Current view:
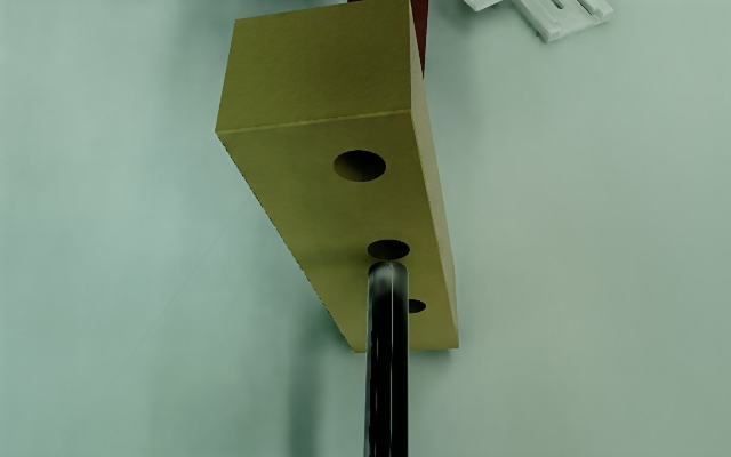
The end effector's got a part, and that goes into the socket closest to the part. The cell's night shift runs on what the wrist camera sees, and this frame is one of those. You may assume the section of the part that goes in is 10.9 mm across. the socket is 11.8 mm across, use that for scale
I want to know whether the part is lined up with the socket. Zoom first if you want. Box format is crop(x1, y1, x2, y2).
crop(280, 200, 490, 410)
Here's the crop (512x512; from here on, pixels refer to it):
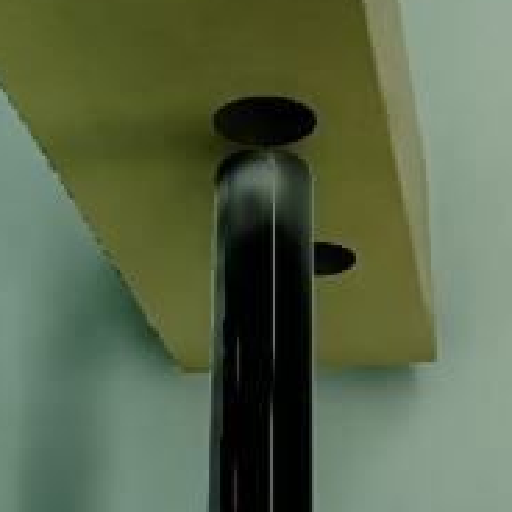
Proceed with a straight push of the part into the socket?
Not yet. Swing the part's tail end 5 deg toward the viewer, pivoting on its leading end. Move the part 1.8 mm toward the viewer. Then push it straight in.
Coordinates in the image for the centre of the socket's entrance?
(264, 122)
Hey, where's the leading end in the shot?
(264, 161)
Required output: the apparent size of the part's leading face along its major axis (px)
95
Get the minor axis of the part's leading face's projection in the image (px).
35
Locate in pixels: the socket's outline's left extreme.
(212, 121)
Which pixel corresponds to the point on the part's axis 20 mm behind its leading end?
(262, 334)
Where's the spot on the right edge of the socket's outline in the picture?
(317, 122)
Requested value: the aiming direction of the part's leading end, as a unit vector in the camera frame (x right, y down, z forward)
[0.03, -0.90, 0.43]
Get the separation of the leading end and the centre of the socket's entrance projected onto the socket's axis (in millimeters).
4.1
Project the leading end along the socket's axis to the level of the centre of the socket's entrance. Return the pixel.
(264, 129)
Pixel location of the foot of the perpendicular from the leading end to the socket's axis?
(264, 154)
